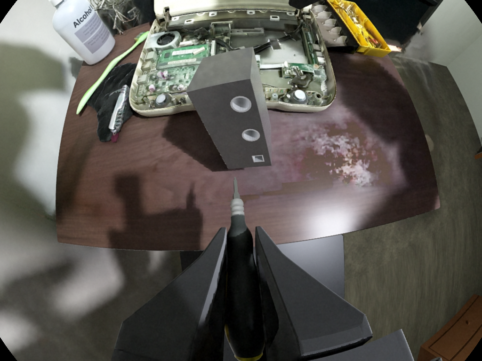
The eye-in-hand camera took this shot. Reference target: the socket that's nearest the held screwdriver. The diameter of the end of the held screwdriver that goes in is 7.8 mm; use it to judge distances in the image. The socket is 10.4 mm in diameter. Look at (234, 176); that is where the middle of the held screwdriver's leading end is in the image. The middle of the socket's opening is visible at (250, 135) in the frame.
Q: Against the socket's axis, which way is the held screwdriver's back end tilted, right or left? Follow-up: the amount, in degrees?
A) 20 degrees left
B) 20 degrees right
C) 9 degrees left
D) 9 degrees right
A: D
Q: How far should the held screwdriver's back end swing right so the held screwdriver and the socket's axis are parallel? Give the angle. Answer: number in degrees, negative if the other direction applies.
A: -9
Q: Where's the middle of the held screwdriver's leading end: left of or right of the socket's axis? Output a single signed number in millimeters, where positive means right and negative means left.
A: -8.0
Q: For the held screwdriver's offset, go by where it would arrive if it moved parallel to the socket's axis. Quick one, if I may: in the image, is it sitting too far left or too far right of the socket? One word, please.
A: left
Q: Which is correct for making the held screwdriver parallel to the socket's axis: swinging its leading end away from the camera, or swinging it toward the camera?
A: away
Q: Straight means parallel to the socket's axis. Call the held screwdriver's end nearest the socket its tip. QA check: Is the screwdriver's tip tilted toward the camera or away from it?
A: The tip is tilted 5° toward the camera.
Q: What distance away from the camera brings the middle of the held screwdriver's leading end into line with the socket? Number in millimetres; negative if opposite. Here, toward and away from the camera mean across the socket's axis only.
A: -0.8
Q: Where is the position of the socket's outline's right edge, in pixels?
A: (258, 136)
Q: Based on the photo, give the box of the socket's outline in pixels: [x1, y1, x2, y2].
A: [243, 130, 258, 140]
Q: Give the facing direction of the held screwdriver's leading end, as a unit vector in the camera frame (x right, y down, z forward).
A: [-0.07, -0.91, 0.41]
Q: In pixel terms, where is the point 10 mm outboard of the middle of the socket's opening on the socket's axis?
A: (250, 146)
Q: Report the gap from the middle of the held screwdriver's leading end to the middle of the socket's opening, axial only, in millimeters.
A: 35.0 mm
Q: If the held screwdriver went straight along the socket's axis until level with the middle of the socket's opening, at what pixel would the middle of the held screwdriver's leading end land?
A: (239, 135)
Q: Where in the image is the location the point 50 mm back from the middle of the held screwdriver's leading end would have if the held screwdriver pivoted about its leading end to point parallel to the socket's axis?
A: (226, 260)
